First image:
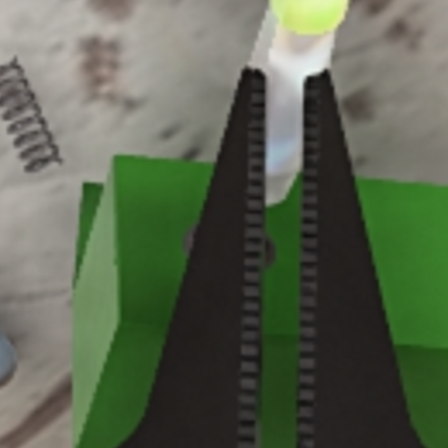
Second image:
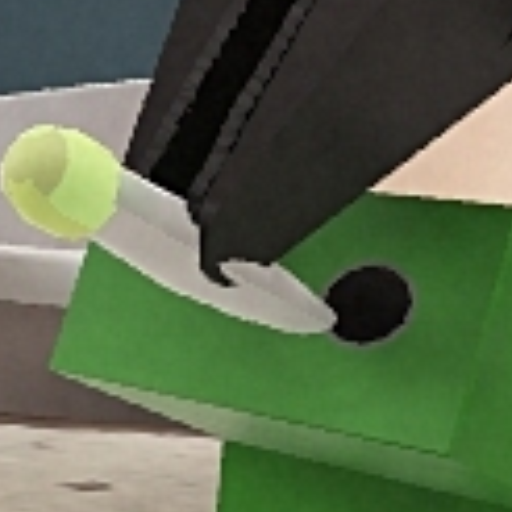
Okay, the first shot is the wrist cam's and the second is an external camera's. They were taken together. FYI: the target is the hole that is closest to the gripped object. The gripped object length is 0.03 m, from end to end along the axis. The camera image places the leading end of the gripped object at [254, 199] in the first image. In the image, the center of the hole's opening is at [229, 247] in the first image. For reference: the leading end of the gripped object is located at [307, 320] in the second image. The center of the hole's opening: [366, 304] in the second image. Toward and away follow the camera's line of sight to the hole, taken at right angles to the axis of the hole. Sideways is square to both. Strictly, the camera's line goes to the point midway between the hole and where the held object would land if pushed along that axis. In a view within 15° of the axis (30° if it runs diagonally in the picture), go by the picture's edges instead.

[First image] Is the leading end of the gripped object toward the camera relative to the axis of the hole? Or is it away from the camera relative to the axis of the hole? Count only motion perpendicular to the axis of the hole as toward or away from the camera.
Away
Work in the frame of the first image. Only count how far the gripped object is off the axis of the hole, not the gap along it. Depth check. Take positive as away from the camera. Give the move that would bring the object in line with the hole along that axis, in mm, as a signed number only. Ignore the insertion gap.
-3
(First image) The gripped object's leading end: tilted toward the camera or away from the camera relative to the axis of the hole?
Away
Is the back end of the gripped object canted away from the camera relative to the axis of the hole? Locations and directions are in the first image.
No
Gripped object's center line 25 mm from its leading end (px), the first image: [304, 5]
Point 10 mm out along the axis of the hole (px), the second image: [282, 257]
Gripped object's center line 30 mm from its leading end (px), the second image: [24, 155]
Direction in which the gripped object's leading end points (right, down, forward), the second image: [0.52, 0.28, 0.80]
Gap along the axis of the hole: 4 mm
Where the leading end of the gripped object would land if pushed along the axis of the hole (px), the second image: [337, 336]
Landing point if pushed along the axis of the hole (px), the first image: [244, 224]
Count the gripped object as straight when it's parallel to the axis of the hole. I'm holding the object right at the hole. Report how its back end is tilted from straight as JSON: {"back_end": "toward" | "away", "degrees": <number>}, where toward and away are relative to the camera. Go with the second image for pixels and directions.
{"back_end": "toward", "degrees": 5}
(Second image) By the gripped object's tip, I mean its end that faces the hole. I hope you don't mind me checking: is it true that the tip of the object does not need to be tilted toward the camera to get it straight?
No
